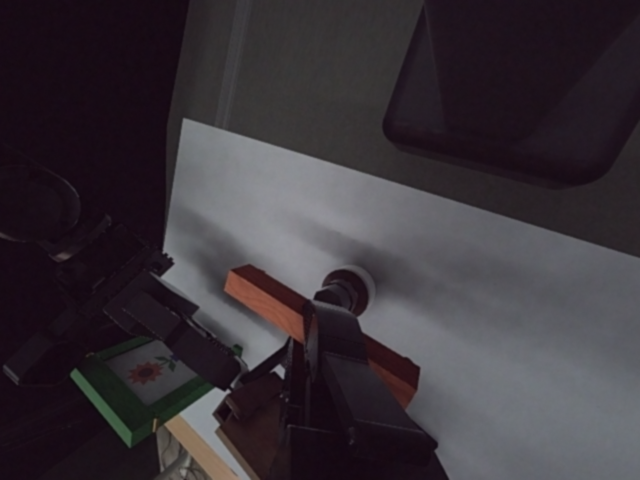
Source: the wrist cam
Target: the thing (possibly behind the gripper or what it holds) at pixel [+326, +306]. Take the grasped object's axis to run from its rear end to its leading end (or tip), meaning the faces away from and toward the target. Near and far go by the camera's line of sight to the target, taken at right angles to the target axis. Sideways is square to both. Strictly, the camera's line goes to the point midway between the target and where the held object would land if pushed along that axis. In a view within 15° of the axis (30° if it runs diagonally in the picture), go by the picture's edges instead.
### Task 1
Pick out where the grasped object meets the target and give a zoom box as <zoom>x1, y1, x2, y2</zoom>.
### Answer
<zoom>180, 200, 400, 420</zoom>
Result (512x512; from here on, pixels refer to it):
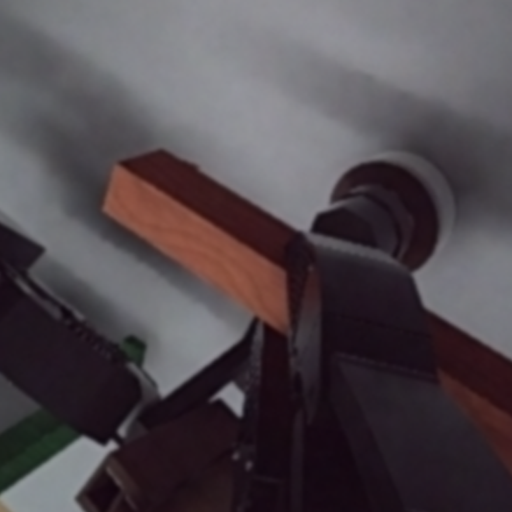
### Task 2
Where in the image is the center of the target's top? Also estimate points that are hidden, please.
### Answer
(341,247)
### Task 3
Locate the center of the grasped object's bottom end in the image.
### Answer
(344,258)
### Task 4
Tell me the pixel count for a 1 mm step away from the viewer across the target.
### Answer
2.2
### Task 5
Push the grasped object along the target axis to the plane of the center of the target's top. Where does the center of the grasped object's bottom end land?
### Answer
(351,253)
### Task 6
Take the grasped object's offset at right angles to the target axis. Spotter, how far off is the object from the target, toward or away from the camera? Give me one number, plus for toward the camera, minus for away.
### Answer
+2.2 mm
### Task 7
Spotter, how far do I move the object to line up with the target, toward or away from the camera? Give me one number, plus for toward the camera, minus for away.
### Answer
-2.2 mm
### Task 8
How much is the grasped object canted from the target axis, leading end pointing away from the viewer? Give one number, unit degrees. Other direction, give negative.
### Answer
+1
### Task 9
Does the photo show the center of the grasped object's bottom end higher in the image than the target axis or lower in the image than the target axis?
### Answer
lower
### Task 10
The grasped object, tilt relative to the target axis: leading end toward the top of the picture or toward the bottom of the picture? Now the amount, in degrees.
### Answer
3° up
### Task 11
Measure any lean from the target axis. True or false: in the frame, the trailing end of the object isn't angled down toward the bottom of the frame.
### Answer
False
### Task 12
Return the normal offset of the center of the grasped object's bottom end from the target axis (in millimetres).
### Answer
4.5
